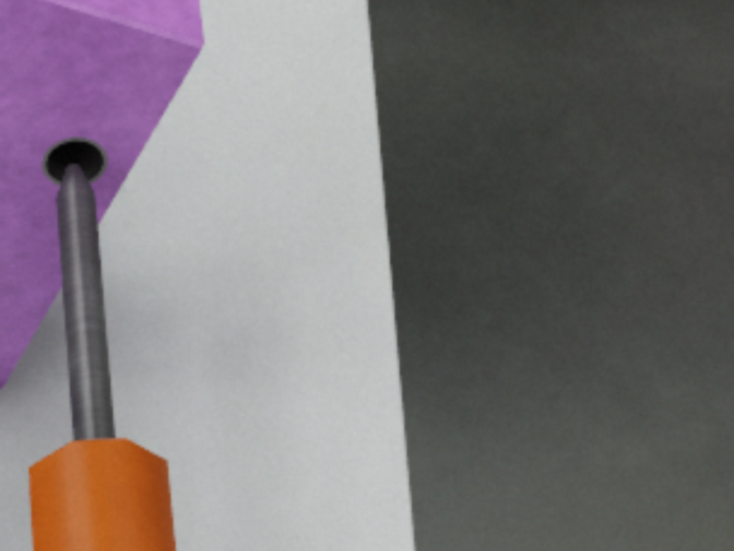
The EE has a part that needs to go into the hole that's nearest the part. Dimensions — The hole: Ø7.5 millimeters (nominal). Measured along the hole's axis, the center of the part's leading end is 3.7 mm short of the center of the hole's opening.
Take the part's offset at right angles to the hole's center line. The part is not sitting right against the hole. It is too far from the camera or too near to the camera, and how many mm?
Too near to the camera, by 3 mm.
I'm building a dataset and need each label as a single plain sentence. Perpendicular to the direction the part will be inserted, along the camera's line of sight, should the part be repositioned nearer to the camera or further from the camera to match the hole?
It should be repositioned further from the camera.
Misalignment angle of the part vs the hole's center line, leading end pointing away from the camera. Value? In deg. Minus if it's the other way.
-3.2
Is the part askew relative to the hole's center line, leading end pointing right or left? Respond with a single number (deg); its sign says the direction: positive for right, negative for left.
-0.4
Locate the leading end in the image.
[73, 166]
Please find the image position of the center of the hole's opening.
[74, 162]
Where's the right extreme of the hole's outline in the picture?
[103, 160]
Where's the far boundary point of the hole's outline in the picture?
[76, 184]
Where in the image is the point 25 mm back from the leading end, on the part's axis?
[85, 330]
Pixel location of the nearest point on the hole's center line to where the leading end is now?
[76, 184]
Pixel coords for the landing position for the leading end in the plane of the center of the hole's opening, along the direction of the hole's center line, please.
[71, 145]
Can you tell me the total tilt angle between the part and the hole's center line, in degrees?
3.2
